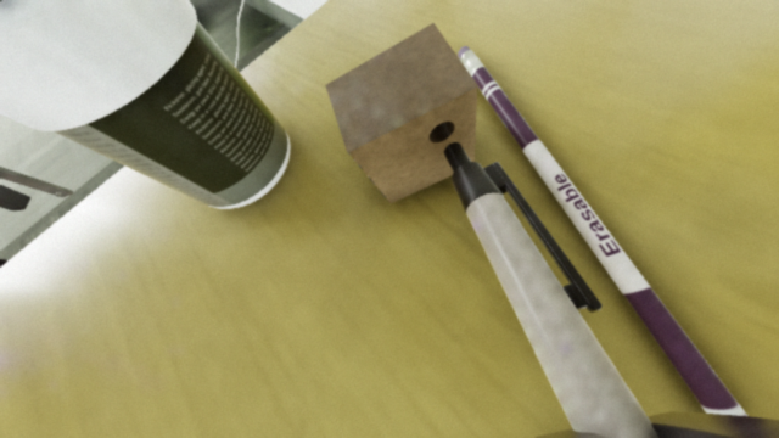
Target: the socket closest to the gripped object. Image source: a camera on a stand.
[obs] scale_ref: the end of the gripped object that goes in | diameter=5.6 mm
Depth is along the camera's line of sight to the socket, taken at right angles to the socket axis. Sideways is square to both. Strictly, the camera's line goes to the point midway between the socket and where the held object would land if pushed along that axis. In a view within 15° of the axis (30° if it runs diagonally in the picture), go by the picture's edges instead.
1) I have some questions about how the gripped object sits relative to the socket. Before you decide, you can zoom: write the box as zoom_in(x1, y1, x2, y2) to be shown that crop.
zoom_in(390, 100, 530, 240)
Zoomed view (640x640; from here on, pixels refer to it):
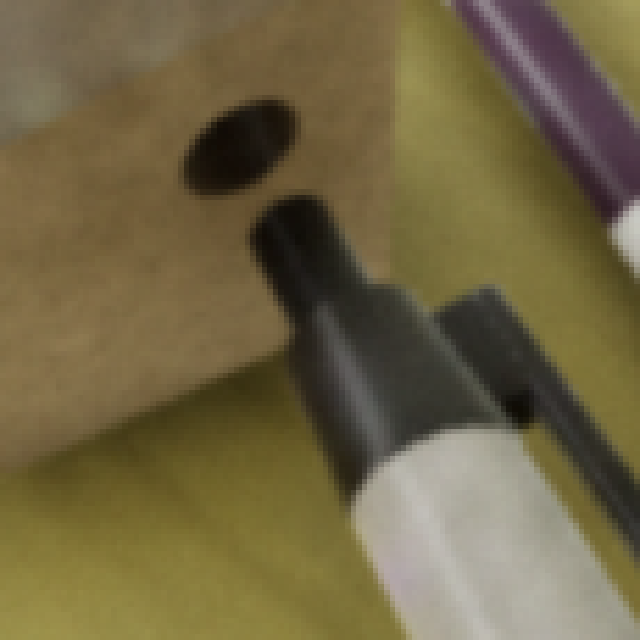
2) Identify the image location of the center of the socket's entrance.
[239, 150]
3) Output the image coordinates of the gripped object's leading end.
[286, 225]
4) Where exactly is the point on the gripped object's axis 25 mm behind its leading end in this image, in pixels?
[444, 503]
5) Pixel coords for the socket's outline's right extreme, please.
[296, 113]
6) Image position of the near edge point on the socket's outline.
[220, 116]
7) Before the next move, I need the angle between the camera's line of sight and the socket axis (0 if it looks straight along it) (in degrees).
54°
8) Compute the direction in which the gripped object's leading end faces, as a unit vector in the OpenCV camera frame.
[-0.18, -0.77, 0.61]
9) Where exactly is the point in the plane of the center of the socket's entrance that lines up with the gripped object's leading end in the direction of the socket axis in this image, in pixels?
[251, 161]
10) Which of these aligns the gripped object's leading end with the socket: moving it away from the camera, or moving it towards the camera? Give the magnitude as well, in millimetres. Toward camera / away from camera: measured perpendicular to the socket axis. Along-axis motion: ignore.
towards, 1.8 mm
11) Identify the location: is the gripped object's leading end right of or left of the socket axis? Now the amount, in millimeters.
right, 0.3 mm
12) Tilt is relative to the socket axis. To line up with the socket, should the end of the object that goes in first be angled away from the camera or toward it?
toward
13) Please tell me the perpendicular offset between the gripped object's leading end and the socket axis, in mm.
1.8 mm
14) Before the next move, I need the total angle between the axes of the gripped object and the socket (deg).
16°
